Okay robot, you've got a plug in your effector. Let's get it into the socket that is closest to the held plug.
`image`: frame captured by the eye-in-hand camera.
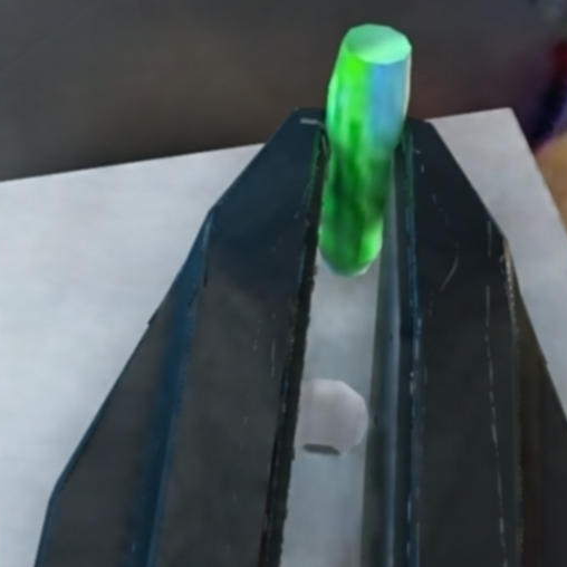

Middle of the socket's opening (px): (325, 416)
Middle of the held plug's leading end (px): (344, 259)
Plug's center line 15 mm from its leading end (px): (365, 144)
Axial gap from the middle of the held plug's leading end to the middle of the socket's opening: 23 mm
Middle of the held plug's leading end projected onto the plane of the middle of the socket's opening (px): (329, 376)
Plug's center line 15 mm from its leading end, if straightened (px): (357, 164)
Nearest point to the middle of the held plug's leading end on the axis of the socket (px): (341, 301)
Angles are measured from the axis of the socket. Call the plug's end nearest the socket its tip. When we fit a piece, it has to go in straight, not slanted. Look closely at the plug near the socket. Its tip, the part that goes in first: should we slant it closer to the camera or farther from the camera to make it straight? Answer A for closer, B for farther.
B
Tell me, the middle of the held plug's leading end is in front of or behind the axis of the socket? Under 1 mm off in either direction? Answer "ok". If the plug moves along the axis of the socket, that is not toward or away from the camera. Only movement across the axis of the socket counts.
Behind
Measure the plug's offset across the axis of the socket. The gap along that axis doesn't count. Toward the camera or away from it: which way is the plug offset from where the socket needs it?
Away
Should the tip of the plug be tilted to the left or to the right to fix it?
The tip should be tilted to the right.
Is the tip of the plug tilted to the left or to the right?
The tip is tilted to the left.
